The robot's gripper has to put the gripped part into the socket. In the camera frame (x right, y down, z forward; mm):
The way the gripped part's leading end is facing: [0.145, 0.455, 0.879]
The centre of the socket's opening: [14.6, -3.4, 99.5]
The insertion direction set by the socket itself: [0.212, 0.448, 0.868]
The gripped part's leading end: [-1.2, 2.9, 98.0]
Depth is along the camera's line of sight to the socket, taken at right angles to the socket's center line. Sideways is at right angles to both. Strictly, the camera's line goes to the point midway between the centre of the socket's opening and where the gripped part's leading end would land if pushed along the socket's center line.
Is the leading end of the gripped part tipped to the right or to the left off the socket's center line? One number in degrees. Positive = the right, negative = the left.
-4
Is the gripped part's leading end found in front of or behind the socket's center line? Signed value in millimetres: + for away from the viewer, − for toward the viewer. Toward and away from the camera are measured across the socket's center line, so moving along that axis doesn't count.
-2.0
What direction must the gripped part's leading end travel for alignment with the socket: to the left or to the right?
right
